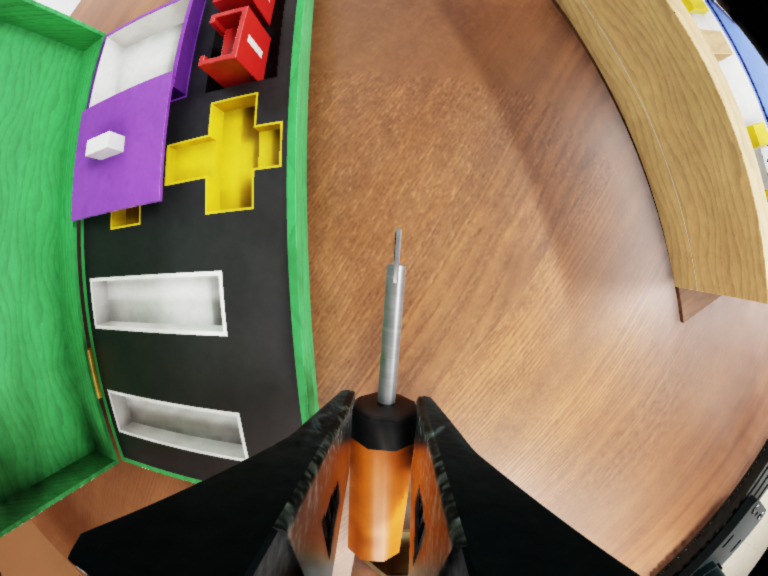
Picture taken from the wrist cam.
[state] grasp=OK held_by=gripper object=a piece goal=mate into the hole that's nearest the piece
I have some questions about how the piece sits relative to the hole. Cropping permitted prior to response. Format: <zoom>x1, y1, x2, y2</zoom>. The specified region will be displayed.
<zoom>290, 366, 500, 576</zoom>
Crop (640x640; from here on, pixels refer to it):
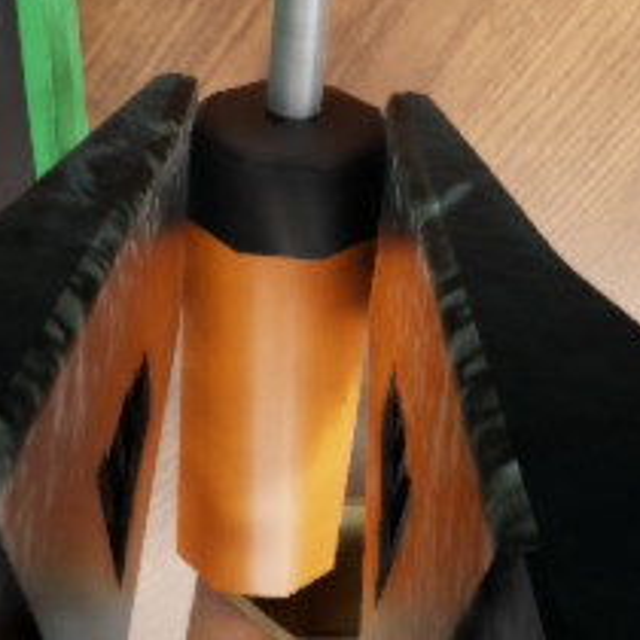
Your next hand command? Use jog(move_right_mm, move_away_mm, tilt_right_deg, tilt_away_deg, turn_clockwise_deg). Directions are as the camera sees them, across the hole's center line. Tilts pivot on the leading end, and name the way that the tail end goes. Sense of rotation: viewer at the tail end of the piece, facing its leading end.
jog(9.2, -3.0, -6, -1, 0)
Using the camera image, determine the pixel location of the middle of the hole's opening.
[336, 568]
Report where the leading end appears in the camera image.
[256, 545]
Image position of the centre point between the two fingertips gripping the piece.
[291, 130]
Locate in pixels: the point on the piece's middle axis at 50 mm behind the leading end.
[285, 207]
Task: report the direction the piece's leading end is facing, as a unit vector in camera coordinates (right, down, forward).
[-0.07, 0.99, 0.09]
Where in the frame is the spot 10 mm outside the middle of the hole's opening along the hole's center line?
[336, 516]
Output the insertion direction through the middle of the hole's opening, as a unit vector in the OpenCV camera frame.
[0.03, 0.99, 0.11]
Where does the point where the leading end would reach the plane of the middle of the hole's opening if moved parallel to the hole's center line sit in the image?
[257, 553]
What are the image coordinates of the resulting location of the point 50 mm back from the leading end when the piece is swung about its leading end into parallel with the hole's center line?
[233, 210]
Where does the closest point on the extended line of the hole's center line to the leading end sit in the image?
[336, 560]
